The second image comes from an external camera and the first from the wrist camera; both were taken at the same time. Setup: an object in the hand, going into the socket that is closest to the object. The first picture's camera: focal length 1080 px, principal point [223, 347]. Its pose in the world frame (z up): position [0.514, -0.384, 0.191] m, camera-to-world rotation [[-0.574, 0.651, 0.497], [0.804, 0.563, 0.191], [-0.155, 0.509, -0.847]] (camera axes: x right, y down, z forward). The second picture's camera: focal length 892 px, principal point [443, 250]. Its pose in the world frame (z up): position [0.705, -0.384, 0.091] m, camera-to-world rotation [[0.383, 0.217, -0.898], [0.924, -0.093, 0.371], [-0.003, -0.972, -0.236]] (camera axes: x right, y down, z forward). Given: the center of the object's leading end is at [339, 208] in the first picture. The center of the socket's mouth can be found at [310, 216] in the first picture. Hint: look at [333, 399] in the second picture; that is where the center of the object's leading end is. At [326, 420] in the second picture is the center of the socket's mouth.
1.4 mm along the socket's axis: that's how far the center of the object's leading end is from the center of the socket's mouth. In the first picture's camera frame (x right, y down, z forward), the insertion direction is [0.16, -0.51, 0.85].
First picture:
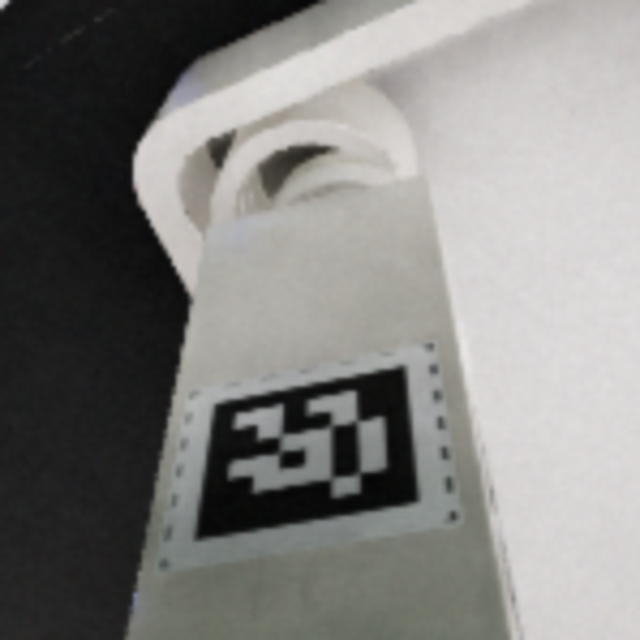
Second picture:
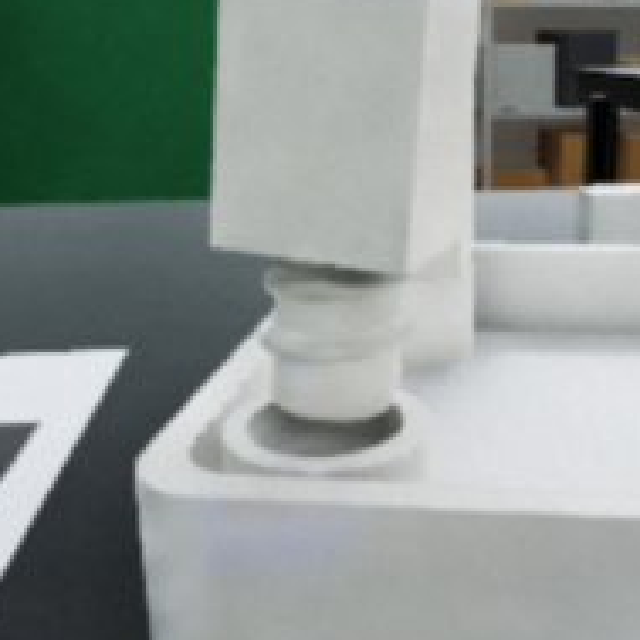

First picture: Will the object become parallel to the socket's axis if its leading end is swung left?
No
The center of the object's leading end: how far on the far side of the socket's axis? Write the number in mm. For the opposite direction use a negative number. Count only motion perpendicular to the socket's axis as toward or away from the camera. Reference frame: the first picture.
-2.9
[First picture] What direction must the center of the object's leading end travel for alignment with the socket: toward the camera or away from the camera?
Away
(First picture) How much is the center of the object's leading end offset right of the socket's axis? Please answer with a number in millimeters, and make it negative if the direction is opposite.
4.3
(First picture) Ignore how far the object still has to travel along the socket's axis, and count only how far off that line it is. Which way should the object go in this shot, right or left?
It should go left.
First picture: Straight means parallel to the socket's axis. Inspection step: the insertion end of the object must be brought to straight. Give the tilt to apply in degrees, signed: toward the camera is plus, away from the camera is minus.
-3°
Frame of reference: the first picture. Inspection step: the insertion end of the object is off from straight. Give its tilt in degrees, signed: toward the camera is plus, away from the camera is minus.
3°
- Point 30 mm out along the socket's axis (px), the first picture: [291, 305]
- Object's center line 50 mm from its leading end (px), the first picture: [343, 399]
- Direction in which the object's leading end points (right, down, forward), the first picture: [0.08, -0.56, 0.82]
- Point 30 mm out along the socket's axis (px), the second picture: [319, 234]
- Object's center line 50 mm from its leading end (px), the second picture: [354, 87]
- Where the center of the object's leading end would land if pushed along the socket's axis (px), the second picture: [333, 407]
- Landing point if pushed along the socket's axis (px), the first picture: [340, 204]
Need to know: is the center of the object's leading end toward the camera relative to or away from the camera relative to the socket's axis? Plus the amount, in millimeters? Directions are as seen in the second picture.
Away, 5.0 mm
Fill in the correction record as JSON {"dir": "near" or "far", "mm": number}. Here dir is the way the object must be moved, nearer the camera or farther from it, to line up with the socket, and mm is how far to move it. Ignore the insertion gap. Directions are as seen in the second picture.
{"dir": "near", "mm": 5.0}
